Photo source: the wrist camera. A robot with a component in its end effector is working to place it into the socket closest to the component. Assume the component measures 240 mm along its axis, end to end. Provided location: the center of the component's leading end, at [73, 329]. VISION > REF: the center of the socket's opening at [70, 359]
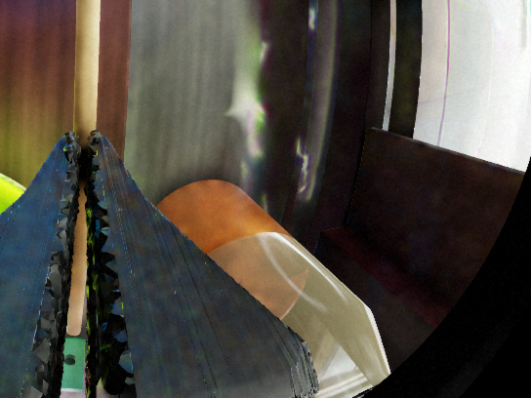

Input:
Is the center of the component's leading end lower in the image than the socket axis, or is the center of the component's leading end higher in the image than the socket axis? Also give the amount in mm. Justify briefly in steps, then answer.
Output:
Leading end at [73, 329], socket at [70, 359]
Gap along the axis ≈ 78.9 mm
Pushed straight in, it lands at [68, 363]
Its miss has a component of 4.0 px toward the bottom of the picture
Scale that way ≈ 1.4 px/mm
Offset = 4.0 / 1.4 = 2.9 mm
=> 2.9 mm lower

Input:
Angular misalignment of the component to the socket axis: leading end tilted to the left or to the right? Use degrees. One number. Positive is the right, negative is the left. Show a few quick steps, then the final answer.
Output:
Leading end at [73, 329]
50 mm back along its center line: [77, 272]
If it were straight, that would be at [79, 289]
The difference has a component of 1.5 px to the left
At about 2.87 px/mm, that's 1.5 / 2.87 = 0.5 mm
Its rear end leans asin(0.5 / 50) = 1° that way, so its leading end points to the right
=> 1

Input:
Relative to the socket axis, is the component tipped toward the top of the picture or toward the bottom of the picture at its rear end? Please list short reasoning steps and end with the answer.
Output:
Leading end at [73, 329]
50 mm back along its center line: [77, 272]
If it were straight, that would be at [79, 289]
The difference has a component of 17.9 px toward the top of the picture
At about 2.41 px/mm, that's 17.9 / 2.41 = 7.4 mm
Its rear end leans asin(7.4 / 50) = 9° that way, so its leading end points toward the bottom of the picture
=> up
